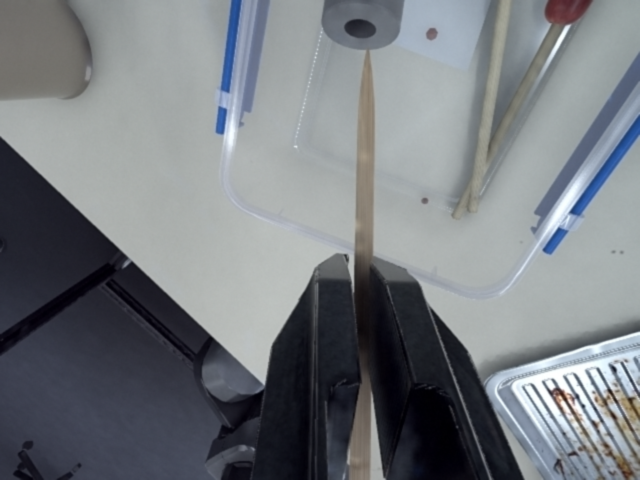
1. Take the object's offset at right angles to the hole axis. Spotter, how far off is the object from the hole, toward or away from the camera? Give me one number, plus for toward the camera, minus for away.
+3.6 mm
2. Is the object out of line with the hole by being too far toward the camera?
Yes
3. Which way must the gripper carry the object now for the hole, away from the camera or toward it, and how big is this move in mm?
Away from the camera, 3.6 mm.
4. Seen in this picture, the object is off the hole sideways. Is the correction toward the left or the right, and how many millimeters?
Toward the left, 3.1 mm
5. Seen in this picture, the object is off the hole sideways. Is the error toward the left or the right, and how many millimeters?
Toward the right, 3.1 mm
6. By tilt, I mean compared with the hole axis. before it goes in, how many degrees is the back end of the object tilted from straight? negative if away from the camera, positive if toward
+11°
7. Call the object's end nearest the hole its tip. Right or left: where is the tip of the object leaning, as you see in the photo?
left
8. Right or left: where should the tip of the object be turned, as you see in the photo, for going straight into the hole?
right
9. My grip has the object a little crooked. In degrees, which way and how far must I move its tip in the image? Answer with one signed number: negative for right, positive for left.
-6°
